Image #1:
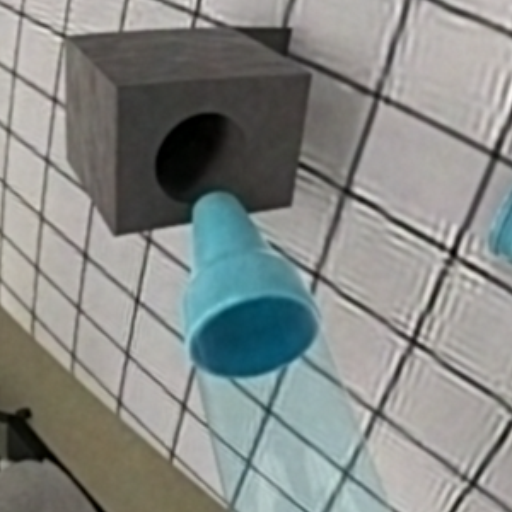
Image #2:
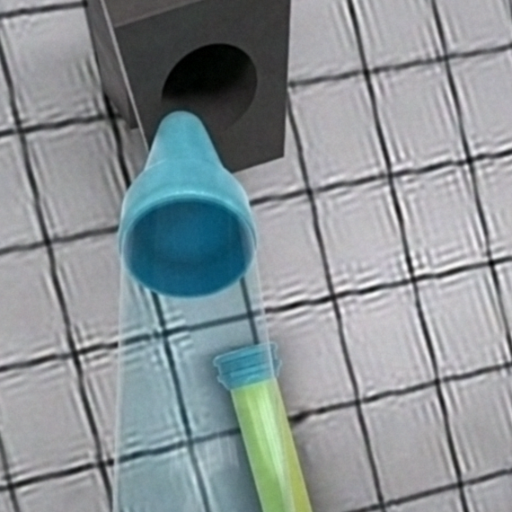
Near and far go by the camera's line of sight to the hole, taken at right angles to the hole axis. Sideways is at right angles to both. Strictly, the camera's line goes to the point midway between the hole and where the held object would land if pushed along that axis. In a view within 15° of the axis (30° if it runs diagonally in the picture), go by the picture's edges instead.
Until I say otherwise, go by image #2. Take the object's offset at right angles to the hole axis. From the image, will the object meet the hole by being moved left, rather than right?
No
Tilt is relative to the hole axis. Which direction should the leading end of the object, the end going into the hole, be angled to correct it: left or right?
left
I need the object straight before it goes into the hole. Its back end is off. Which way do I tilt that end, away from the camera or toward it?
Away from the camera.
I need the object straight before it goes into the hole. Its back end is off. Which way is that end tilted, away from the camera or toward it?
Toward the camera.
